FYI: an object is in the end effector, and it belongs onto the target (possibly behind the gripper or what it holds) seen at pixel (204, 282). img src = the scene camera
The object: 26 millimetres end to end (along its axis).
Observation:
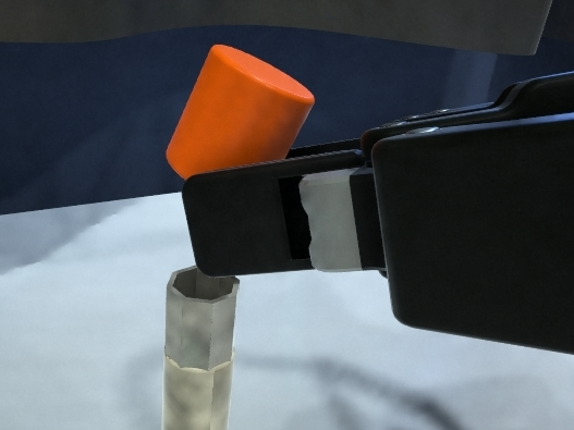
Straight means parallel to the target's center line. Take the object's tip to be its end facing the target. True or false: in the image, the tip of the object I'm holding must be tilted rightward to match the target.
True
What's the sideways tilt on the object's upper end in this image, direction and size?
Right, 21.1°
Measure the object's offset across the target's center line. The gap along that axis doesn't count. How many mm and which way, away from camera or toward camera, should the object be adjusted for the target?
3.4 mm away from the camera.
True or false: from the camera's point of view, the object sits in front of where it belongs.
True
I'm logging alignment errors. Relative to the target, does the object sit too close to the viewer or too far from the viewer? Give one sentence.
It sits too close to the viewer.
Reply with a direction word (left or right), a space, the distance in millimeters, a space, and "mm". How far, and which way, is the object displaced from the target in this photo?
right 1.3 mm
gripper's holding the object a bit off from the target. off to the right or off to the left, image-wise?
to the right
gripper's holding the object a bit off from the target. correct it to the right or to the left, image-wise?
to the left
